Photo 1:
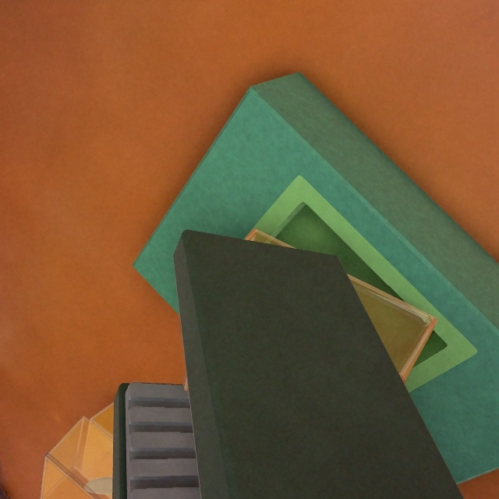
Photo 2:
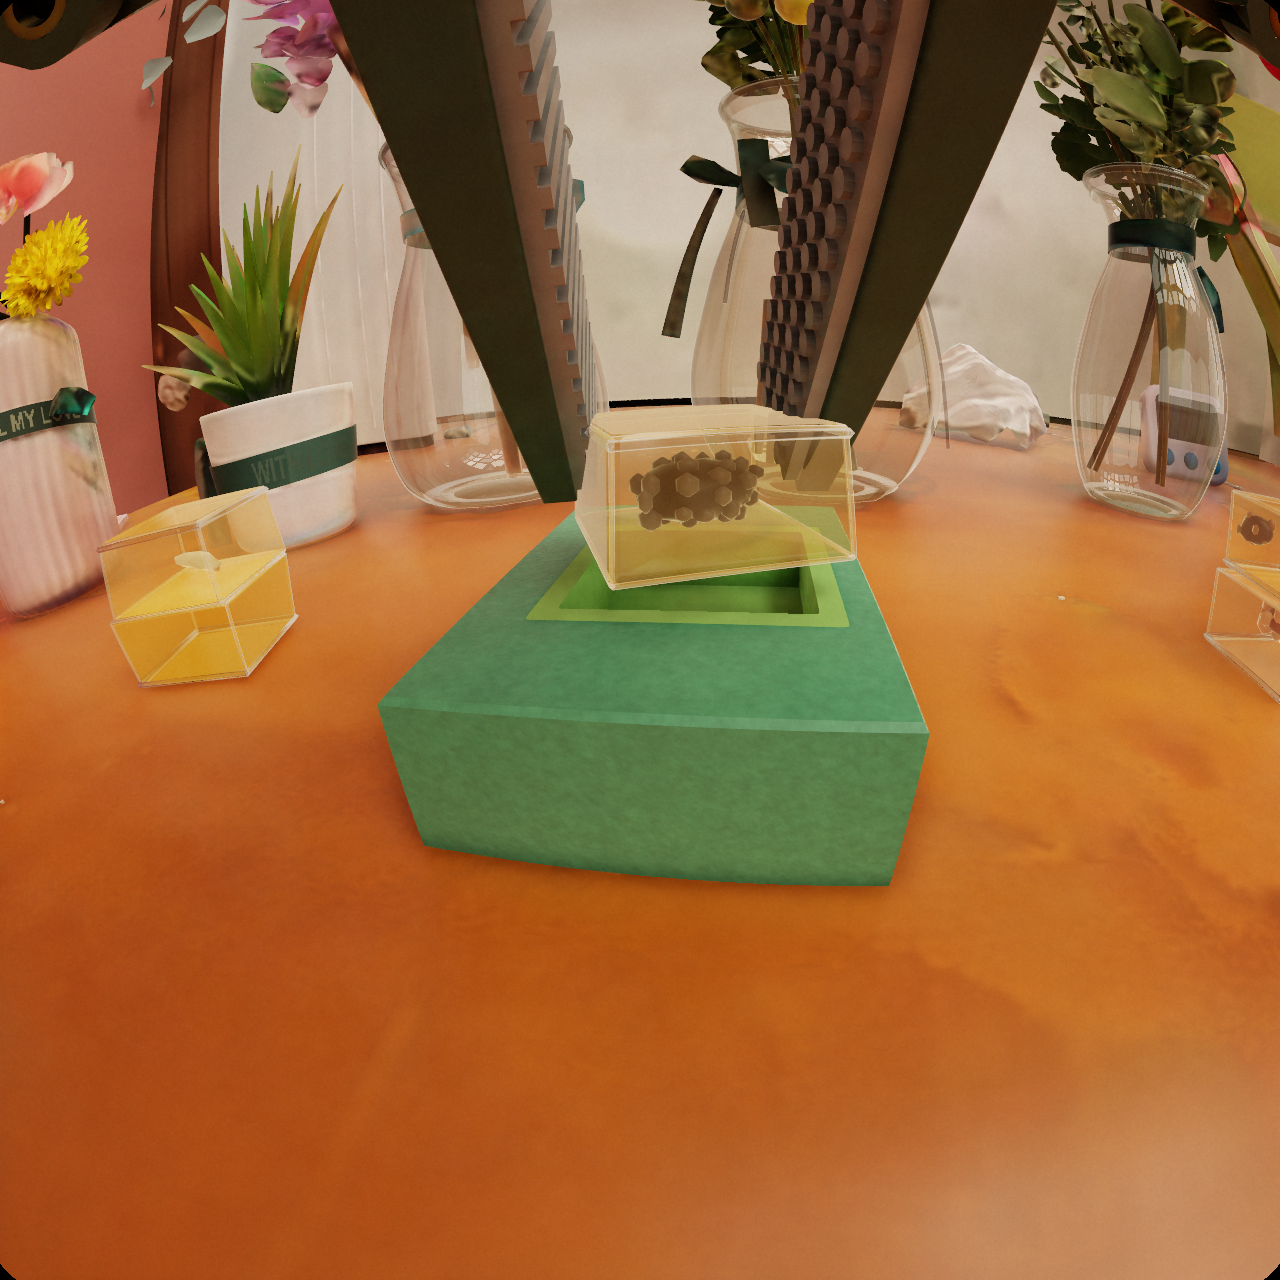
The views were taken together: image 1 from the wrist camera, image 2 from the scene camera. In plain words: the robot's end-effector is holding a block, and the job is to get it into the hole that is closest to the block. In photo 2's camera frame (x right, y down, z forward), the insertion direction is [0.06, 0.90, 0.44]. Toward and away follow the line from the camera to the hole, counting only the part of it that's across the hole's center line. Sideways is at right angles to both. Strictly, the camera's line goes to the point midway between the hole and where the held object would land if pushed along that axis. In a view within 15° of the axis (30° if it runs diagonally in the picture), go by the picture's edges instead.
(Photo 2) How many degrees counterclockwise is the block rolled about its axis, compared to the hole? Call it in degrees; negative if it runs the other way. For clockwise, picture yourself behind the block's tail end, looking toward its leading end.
23
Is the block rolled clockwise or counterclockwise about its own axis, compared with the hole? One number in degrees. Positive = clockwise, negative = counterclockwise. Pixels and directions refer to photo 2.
-23
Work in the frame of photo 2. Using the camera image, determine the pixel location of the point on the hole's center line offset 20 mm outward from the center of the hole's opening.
(693, 416)
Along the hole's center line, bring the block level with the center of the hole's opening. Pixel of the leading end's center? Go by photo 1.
(324, 324)
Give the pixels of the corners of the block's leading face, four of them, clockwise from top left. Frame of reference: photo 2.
(574, 519), (756, 500), (858, 561), (609, 592)
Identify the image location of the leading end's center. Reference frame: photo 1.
(314, 337)
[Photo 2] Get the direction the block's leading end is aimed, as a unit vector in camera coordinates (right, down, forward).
[0.06, 0.90, 0.44]
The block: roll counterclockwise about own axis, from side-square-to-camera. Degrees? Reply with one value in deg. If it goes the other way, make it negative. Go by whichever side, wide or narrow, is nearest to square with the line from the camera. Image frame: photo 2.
17
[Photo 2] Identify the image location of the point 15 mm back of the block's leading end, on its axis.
(695, 422)
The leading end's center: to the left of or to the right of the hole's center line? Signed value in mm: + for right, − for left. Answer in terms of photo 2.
0.2
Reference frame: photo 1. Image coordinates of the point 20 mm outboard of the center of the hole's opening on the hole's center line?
(264, 386)
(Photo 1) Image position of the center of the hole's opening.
(317, 319)
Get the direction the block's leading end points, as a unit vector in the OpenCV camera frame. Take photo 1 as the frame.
[0.49, -0.39, 0.77]
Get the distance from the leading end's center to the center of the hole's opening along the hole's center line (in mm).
4.4 mm
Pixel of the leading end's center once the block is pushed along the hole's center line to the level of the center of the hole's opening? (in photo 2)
(700, 567)
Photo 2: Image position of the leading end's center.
(699, 535)
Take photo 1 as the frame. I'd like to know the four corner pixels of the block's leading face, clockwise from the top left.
(254, 226), (439, 317), (371, 440), (222, 352)
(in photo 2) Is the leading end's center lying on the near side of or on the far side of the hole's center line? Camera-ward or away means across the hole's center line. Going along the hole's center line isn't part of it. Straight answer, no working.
near side
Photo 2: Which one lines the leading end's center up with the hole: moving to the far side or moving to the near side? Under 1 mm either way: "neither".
far side
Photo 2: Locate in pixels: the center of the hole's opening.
(698, 563)
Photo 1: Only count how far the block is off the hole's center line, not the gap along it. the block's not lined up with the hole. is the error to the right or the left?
to the right
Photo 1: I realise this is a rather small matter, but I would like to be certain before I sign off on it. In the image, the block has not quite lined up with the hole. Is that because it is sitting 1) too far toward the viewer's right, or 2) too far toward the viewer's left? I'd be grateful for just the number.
1
